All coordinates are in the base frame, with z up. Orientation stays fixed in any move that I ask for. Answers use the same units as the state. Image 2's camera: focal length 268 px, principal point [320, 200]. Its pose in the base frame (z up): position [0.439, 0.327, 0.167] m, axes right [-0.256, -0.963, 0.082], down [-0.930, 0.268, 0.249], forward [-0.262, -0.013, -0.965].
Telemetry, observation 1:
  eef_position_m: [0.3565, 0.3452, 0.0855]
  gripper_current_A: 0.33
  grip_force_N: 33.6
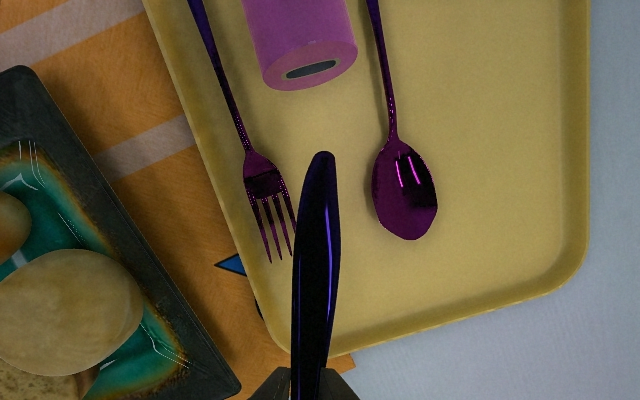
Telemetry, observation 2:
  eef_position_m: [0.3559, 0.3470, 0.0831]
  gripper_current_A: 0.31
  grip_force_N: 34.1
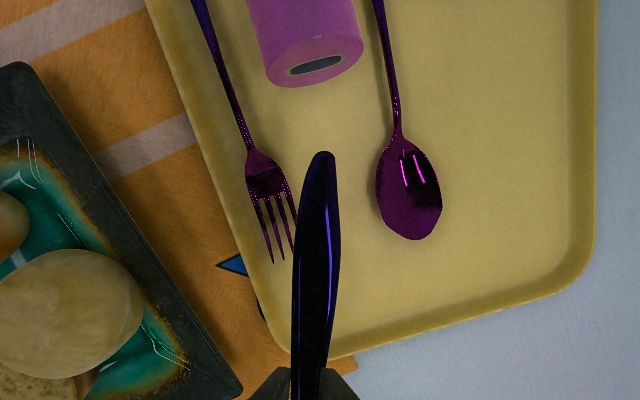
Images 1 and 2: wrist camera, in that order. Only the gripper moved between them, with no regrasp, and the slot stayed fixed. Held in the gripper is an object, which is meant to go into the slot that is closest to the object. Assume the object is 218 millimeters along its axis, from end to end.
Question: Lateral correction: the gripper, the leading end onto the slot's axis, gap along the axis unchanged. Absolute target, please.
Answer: [0.3556, 0.3419, 0.0818]
